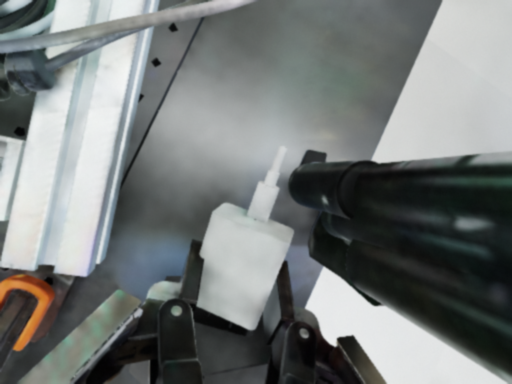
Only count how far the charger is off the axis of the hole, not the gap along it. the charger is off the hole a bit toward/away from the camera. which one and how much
toward, 4.1 mm

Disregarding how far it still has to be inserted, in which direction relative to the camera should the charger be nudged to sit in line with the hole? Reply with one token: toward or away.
away

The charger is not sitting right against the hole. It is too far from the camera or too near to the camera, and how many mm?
Too near to the camera, by 4.1 mm.

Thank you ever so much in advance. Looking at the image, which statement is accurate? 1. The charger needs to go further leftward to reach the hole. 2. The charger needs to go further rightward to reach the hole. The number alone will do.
1

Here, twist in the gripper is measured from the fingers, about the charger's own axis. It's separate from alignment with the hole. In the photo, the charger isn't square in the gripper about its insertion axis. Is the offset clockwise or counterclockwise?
Clockwise

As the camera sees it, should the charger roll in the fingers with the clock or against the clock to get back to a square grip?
against the clock

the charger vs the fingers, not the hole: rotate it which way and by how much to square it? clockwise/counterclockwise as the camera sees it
counterclockwise, 20°

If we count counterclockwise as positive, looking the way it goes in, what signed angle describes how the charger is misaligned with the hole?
-11°

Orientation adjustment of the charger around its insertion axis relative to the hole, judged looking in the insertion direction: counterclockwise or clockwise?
counterclockwise
